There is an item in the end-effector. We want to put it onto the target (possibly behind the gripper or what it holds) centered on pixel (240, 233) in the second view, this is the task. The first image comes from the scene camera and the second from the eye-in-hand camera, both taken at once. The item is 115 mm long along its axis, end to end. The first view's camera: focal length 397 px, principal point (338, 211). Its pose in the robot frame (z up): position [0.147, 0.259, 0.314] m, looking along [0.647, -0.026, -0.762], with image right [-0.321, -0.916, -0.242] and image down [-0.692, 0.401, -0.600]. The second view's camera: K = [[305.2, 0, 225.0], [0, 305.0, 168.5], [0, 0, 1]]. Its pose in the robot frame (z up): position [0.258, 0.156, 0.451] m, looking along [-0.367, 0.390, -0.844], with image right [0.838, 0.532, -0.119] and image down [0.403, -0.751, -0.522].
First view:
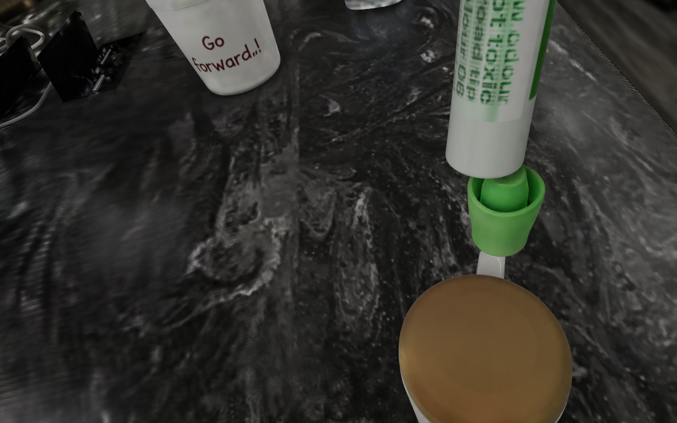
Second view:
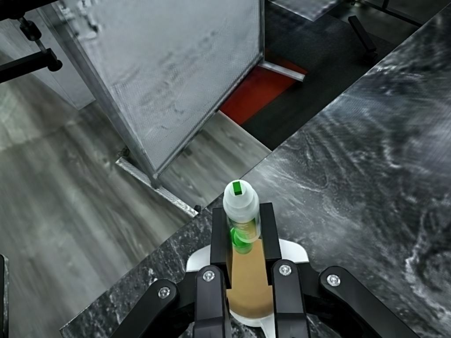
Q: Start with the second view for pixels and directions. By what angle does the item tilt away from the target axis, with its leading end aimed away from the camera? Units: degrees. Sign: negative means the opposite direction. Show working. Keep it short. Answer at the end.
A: Leading end at (248, 230)
50 mm back along its center line: (245, 217)
If it were straight, that would be at (243, 200)
The difference has a component of 16.5 px nearer to the camera
At about 1.58 px/mm, that's 16.5 / 1.58 = 10.4 mm
Its back end leans asin(10.4 / 50) = 12° that way, so its leading end points further from the camera
Answer: +12

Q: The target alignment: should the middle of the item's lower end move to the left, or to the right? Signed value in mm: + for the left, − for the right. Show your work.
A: Leading end at (248, 230), target at (240, 233)
Gap along the axis ≈ 3.5 mm
Pushed straight on, it lands at (248, 231)
Its miss has a component of 8.0 px to the right
Scale that way ≈ 1.36 px/mm
Offset = 8.0 / 1.36 = 5.9 mm
Answer: +5.9
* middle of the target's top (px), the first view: (506, 172)
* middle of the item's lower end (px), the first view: (483, 157)
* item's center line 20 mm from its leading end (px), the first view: (494, 80)
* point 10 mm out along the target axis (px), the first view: (510, 142)
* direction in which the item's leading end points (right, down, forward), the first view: [0.12, 0.74, 0.66]
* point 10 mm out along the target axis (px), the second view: (239, 228)
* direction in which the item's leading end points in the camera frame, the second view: [0.11, 0.33, 0.94]
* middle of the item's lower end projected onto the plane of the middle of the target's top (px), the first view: (482, 167)

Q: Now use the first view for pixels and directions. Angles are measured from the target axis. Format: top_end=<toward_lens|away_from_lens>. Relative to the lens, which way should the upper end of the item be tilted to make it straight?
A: top_end=toward_lens
